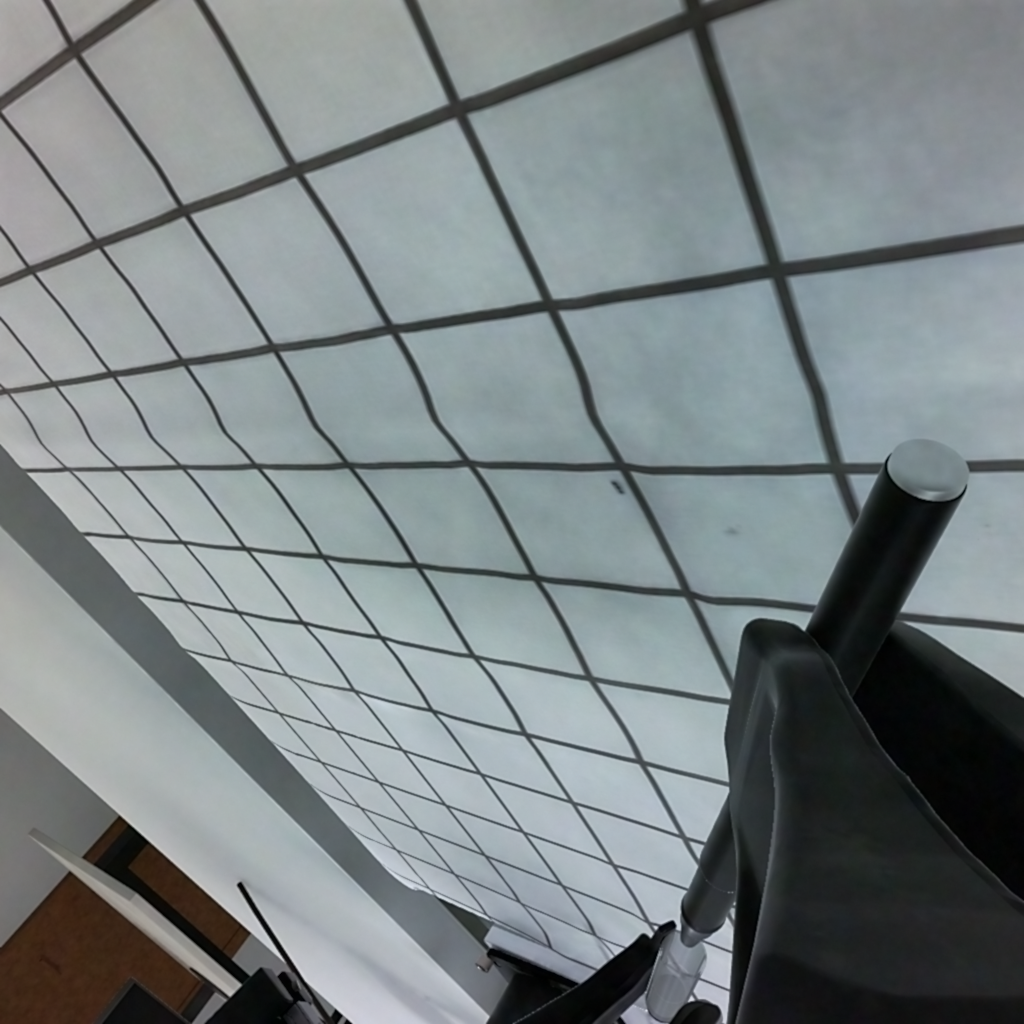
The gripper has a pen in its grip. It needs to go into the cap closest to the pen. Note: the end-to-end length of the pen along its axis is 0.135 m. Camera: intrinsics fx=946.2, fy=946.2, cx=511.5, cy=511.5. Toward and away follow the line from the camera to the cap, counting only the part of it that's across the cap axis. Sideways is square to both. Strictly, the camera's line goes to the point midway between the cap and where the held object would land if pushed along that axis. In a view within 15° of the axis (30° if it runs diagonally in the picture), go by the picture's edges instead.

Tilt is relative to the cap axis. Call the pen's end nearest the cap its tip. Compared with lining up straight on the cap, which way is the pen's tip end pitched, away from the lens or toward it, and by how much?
Toward the lens, 4°

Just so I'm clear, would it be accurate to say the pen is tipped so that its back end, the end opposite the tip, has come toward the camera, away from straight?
No

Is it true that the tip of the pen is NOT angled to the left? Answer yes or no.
no
